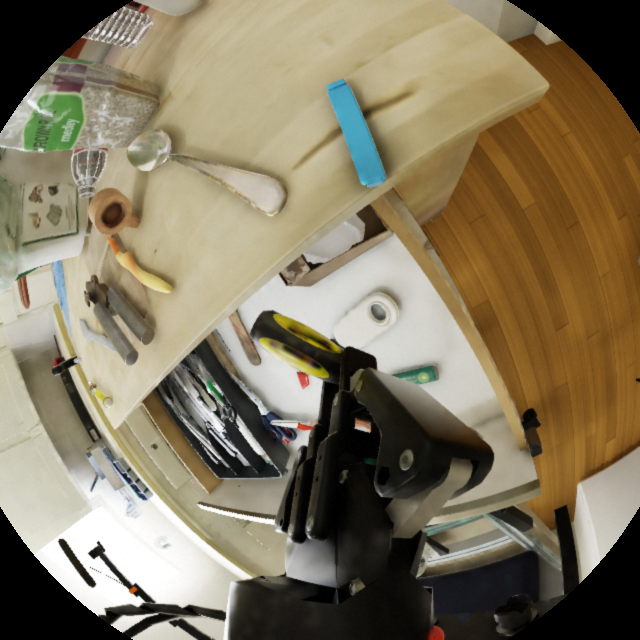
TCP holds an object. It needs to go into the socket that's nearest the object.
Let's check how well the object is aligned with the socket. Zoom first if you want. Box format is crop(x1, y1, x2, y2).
crop(0, 90, 390, 480)
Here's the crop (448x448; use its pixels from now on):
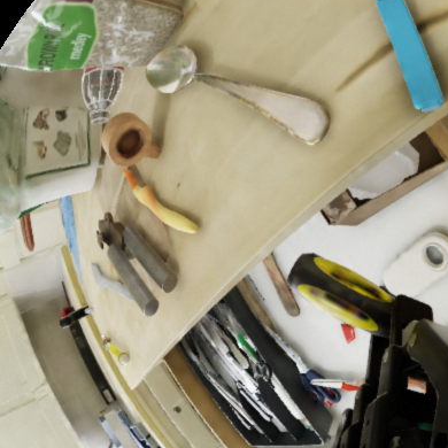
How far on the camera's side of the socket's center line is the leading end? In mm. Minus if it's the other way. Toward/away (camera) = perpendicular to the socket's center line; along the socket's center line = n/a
-16
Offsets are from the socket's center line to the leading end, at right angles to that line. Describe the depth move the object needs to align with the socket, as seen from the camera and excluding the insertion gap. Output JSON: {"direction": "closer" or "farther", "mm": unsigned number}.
{"direction": "closer", "mm": 16}
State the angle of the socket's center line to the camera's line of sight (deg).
30
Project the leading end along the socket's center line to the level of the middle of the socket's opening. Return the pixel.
(152, 141)
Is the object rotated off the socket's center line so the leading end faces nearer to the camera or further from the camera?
nearer
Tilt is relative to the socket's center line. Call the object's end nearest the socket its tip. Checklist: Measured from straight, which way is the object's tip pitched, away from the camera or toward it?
The tip is pitched 9° toward the camera.
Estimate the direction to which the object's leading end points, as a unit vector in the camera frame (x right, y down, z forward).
[-0.88, -0.48, -0.02]
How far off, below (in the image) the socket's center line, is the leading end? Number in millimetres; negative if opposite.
-15
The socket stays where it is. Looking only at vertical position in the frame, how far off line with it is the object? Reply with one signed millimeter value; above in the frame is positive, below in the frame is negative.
+15 mm
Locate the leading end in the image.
(294, 267)
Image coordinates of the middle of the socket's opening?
(130, 144)
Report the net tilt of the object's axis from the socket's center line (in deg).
14
